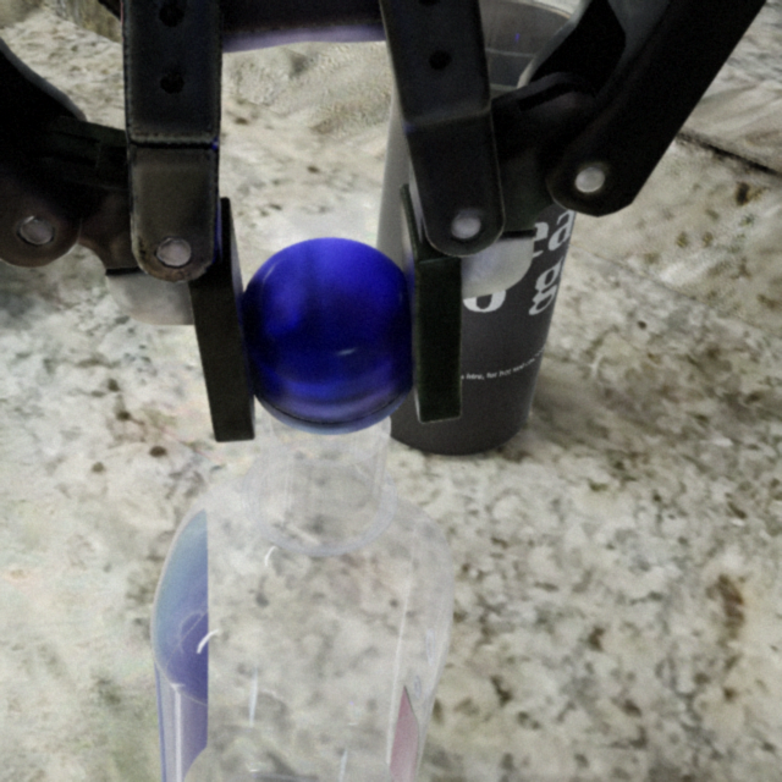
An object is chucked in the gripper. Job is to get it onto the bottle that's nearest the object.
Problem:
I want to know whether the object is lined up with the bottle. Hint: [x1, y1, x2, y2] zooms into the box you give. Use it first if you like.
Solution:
[80, 200, 490, 610]
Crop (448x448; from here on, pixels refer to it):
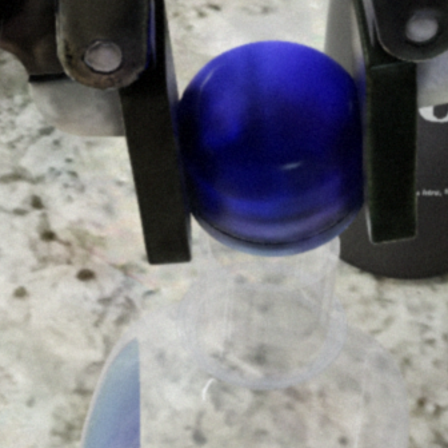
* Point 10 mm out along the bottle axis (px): [273, 198]
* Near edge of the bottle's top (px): [265, 291]
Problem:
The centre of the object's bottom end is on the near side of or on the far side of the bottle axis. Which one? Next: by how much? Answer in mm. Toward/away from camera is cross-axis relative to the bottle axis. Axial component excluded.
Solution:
5.4 mm to the near side
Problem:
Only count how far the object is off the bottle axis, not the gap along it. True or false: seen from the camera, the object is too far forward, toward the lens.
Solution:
True
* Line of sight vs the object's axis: 34.5°
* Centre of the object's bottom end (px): [276, 178]
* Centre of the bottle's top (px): [269, 241]
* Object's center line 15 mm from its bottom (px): [271, 123]
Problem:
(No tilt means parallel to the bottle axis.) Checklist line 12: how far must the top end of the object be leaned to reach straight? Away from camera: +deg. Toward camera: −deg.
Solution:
15.5°
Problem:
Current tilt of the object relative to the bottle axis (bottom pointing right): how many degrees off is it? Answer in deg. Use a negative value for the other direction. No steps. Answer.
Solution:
5.4
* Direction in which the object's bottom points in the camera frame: [0.01, 0.55, 0.84]
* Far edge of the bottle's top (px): [273, 194]
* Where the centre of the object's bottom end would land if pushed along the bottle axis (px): [269, 262]
